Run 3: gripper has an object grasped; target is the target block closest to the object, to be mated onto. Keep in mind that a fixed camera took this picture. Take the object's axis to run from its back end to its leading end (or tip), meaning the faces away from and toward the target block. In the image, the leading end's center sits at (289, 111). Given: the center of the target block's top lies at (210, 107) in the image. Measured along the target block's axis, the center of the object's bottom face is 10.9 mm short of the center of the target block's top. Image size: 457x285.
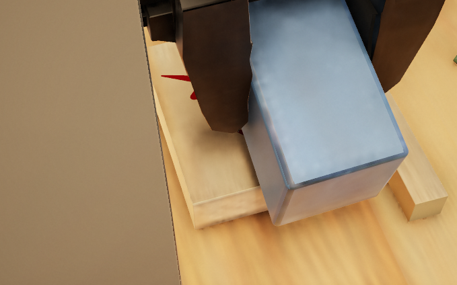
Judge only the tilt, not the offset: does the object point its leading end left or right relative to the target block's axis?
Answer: Left
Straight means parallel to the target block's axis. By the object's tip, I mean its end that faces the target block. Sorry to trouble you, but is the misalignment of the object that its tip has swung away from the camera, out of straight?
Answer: Yes
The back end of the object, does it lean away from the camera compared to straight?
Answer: No
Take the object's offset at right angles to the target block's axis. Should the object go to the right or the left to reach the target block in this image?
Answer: The left
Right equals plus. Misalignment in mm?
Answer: 22.4 mm
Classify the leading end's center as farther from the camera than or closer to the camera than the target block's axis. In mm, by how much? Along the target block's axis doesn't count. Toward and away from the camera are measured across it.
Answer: 8.5 mm closer
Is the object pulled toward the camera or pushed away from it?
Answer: pulled
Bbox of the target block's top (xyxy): [139, 25, 293, 206]
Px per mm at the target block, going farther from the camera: 2.7
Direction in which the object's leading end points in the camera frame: [-0.04, 0.37, 0.93]
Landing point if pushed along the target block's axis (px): (287, 133)
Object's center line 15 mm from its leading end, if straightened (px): (293, 76)
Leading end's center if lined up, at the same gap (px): (209, 84)
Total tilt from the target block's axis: 14°
